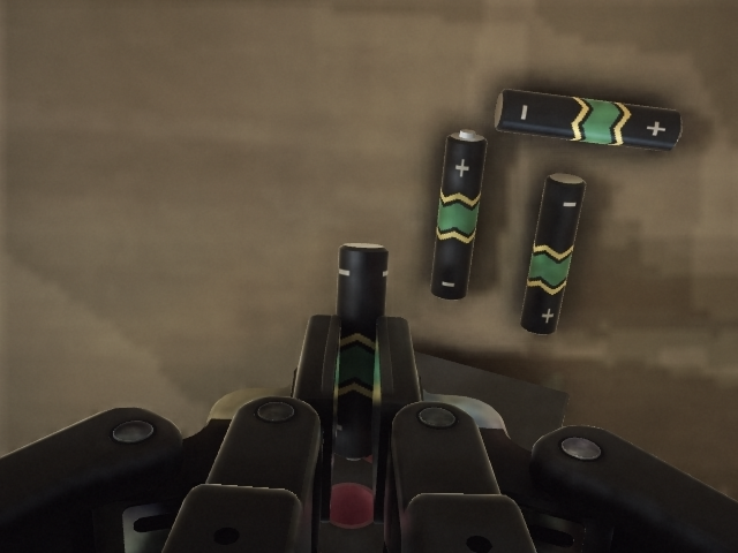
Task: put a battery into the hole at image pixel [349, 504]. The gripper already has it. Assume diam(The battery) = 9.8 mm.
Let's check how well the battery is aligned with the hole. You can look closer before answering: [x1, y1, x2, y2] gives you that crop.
[130, 220, 440, 530]
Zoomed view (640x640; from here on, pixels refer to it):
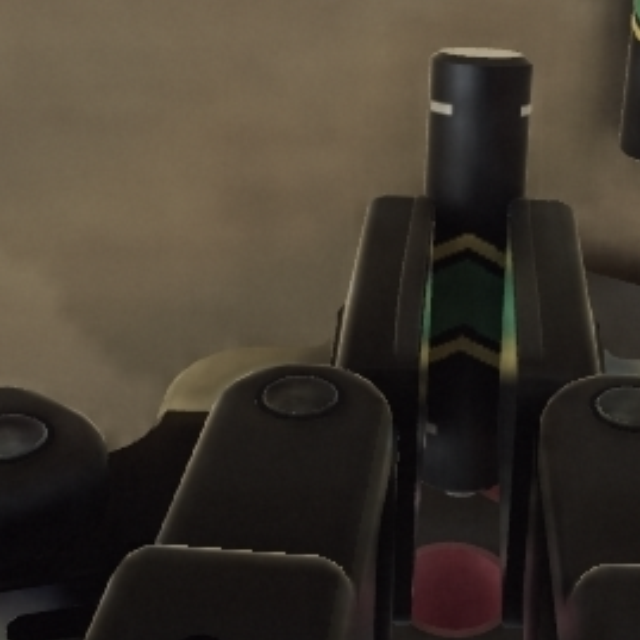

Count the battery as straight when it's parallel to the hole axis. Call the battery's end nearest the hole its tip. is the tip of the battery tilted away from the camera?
no

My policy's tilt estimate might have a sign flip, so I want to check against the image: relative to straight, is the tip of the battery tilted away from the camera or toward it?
The tip is tilted toward the camera.

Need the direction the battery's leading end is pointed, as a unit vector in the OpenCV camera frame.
[-0.05, 0.99, 0.15]

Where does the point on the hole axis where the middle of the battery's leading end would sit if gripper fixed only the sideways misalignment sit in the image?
(456, 540)

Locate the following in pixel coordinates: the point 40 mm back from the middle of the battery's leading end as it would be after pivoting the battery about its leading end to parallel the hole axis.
(488, 129)

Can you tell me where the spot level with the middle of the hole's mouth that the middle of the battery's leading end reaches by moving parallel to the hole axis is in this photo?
(456, 535)

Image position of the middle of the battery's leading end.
(459, 489)

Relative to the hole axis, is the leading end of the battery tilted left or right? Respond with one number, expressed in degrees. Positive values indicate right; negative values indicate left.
1

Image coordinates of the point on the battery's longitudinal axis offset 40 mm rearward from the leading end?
(480, 89)

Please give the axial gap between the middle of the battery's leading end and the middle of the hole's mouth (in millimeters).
5.9 mm

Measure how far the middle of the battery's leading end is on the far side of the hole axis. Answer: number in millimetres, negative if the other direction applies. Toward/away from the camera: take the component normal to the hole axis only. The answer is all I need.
7.2

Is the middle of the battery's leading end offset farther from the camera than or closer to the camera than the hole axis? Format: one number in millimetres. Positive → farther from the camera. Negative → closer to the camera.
7.2

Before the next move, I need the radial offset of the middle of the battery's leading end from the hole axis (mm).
7.2 mm
